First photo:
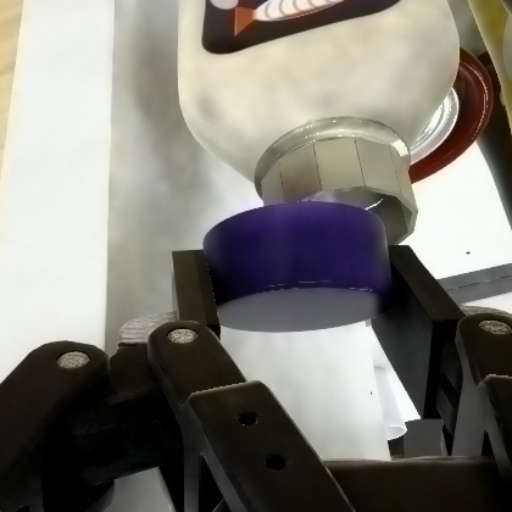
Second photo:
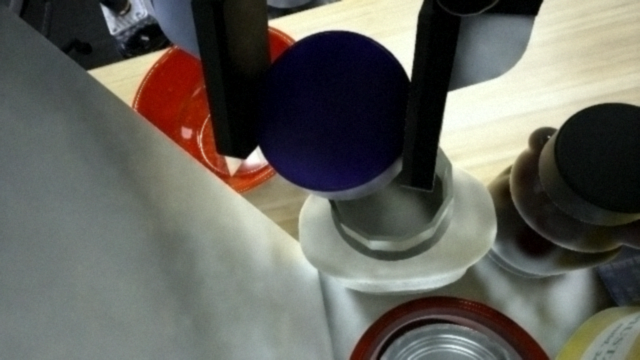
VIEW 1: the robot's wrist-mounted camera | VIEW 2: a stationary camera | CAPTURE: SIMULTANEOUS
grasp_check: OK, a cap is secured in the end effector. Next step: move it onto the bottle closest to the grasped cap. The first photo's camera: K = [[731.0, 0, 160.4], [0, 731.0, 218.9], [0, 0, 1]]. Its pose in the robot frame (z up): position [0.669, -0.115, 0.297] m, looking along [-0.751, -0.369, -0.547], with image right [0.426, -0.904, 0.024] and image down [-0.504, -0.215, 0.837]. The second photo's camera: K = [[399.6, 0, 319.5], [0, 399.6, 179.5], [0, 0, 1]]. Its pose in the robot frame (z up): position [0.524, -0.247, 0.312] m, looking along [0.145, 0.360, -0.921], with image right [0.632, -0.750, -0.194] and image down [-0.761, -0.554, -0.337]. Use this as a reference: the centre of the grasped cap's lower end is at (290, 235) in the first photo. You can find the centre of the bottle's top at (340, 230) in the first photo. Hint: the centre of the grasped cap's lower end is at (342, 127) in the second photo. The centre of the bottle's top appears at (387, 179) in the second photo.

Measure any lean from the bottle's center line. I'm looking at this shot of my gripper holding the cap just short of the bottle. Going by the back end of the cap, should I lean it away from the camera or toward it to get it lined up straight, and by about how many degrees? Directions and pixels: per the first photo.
Toward the camera, 11.8°
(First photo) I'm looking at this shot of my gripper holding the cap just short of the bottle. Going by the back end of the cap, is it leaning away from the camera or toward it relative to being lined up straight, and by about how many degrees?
Away from the camera, 11.8°
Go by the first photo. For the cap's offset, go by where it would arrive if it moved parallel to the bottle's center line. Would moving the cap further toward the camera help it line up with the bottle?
No
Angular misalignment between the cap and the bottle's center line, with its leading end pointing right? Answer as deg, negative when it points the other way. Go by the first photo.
+2.8
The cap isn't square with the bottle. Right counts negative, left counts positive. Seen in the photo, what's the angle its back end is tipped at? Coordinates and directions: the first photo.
2.8°
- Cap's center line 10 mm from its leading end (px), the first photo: (294, 278)
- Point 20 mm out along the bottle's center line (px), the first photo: (354, 304)
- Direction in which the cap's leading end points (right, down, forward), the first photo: [-0.03, -0.93, 0.36]
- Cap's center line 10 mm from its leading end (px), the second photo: (335, 117)
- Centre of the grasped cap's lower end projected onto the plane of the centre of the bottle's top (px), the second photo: (345, 138)
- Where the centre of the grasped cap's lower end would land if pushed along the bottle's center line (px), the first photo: (286, 207)
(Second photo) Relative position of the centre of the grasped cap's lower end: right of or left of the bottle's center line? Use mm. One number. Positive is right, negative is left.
-9
